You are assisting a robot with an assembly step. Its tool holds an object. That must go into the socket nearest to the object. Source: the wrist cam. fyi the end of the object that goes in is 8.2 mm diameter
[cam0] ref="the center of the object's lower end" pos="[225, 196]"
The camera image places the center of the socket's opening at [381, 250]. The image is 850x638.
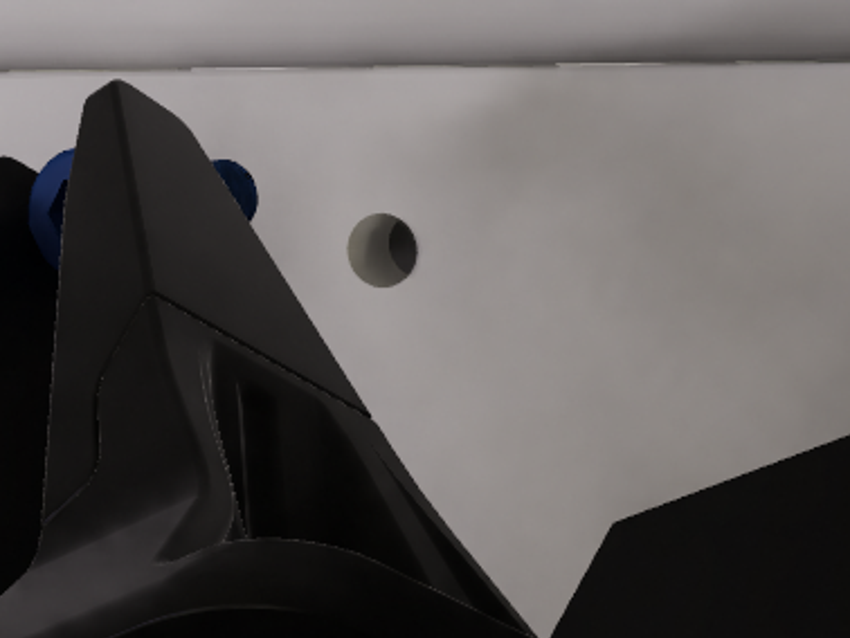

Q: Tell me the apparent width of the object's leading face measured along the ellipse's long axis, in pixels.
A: 75 px
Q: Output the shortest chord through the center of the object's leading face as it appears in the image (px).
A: 64 px
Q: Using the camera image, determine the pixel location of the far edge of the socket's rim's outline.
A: [347, 253]
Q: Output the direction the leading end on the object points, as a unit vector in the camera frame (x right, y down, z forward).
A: [0.53, -0.07, 0.84]
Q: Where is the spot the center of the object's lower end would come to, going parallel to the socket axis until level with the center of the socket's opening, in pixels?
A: [329, 189]
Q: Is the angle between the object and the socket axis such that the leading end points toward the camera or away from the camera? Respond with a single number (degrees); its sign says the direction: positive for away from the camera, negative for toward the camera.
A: -3
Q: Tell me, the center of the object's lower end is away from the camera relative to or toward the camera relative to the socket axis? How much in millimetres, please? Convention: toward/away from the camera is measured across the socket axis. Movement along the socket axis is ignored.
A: away, 5.9 mm
